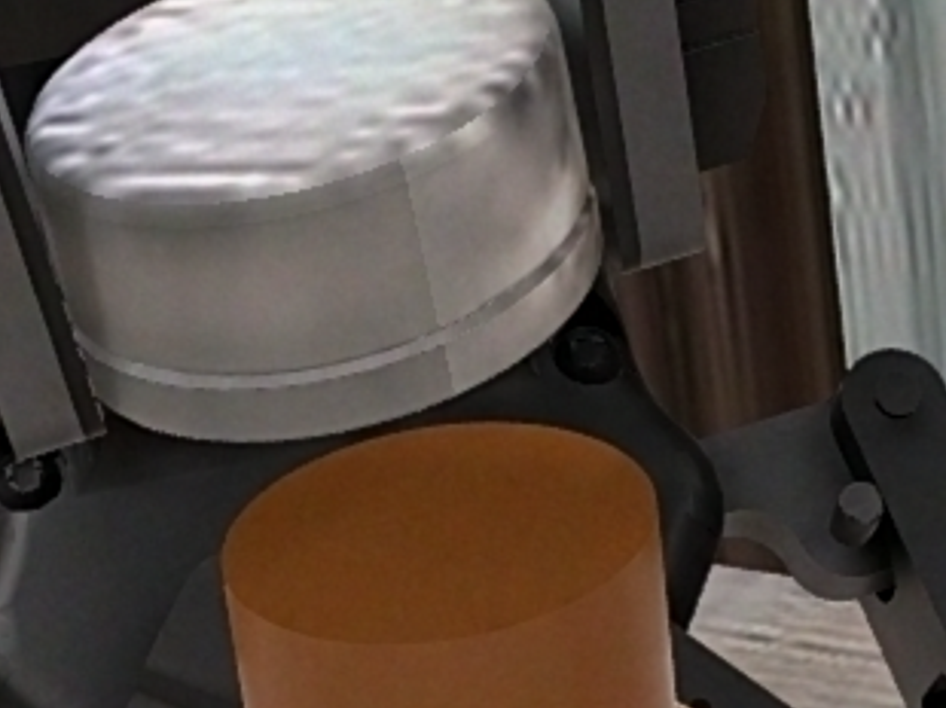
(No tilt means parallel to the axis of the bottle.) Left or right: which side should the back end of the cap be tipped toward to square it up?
Right

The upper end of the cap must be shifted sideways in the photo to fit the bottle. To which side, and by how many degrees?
Right, 4°

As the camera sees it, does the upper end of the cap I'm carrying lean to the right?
No

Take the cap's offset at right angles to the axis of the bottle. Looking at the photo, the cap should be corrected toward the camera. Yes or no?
Yes

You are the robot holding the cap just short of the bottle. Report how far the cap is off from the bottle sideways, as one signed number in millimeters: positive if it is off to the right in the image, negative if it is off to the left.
-4.5 mm

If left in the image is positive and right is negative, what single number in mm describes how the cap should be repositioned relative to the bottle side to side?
-4.5 mm

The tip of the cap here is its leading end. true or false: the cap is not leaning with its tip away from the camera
false

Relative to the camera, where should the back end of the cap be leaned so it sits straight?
Away from the camera

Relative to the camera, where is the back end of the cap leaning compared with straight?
Toward the camera
